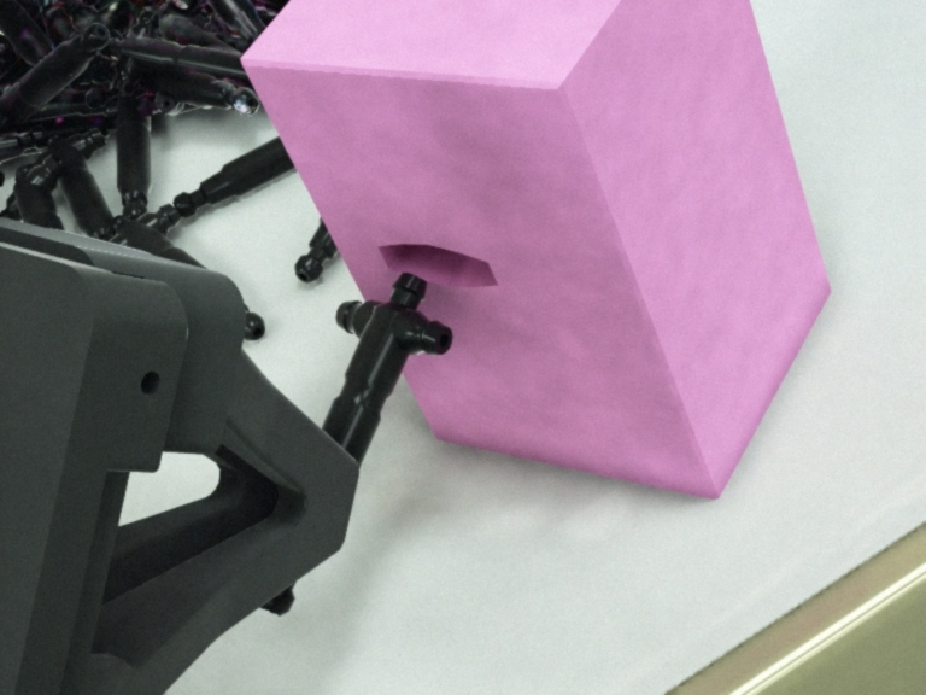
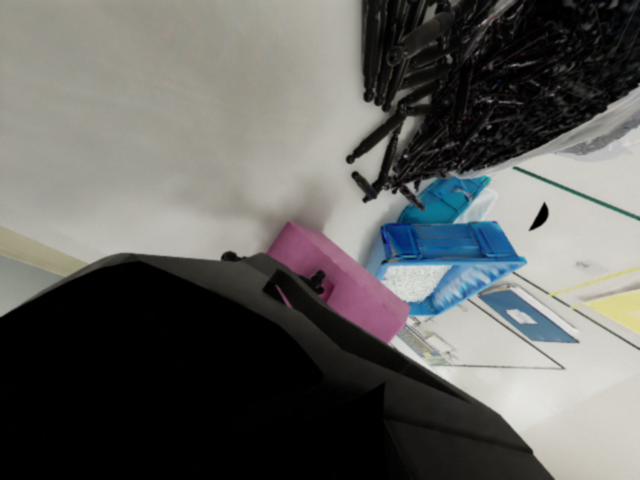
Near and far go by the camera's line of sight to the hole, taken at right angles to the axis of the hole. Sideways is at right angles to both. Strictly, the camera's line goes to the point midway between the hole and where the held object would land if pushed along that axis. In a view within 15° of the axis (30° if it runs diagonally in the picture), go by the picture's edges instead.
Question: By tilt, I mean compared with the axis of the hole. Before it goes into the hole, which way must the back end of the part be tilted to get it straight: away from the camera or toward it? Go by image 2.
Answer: The back end must be tilted 9° toward the camera.
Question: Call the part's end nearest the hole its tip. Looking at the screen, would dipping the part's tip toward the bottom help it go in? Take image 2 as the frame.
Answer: No
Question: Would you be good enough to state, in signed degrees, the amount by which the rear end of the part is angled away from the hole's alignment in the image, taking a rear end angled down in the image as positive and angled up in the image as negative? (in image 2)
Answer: -19°
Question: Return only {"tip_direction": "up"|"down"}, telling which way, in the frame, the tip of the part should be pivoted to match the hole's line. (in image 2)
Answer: {"tip_direction": "up"}
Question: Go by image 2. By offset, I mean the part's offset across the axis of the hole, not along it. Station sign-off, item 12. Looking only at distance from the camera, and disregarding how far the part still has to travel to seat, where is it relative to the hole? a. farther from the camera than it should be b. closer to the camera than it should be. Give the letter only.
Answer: b
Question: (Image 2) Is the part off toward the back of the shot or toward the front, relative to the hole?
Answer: Toward the front
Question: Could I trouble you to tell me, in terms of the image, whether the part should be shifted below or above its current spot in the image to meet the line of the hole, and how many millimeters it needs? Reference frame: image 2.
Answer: Below, 3.5 mm
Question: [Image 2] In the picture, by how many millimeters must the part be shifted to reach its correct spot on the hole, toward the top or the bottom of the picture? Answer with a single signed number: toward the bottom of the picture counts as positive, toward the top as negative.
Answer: +3.5 mm
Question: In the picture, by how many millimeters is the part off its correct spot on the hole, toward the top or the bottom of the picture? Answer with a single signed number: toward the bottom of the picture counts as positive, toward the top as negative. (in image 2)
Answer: -3.5 mm
